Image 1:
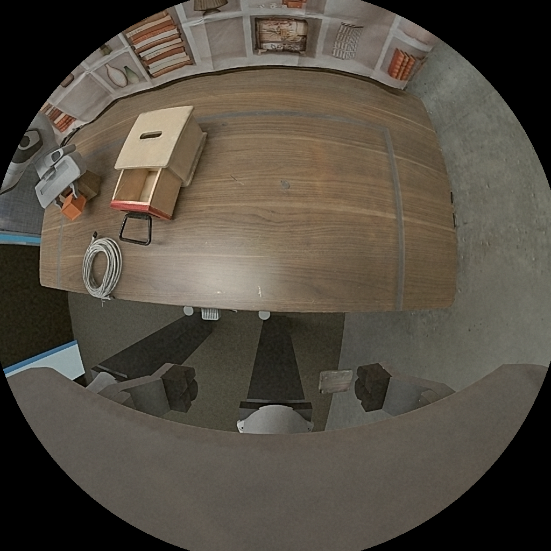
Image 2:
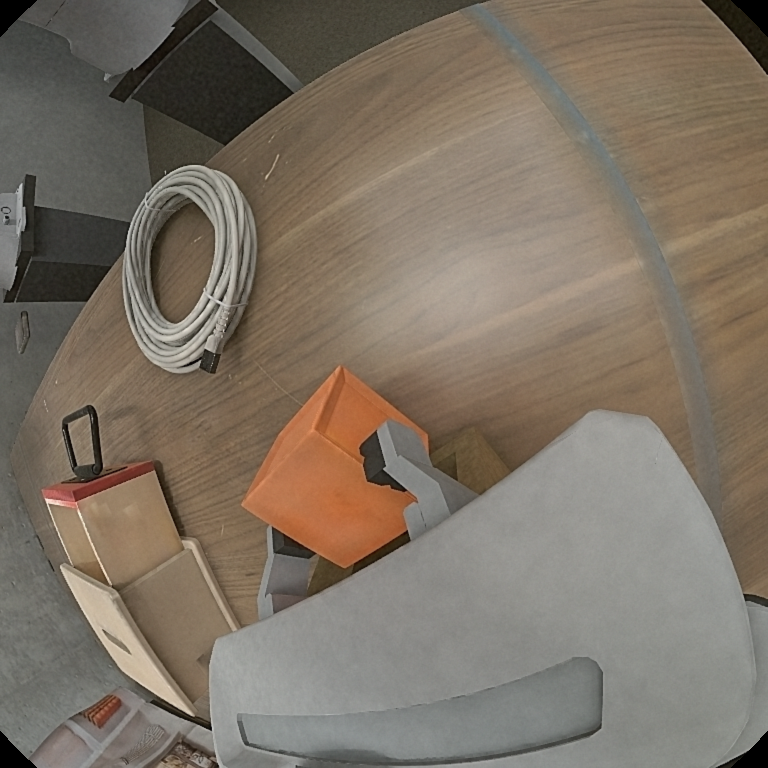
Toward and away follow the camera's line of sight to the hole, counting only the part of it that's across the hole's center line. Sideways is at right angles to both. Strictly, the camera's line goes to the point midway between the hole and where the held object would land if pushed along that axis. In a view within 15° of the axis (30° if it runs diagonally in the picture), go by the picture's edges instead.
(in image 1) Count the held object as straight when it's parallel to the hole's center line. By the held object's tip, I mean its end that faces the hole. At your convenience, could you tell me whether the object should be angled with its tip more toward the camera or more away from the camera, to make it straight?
Toward
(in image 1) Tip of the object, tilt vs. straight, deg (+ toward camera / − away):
-9°
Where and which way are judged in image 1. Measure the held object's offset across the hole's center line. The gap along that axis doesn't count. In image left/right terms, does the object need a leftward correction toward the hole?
Yes
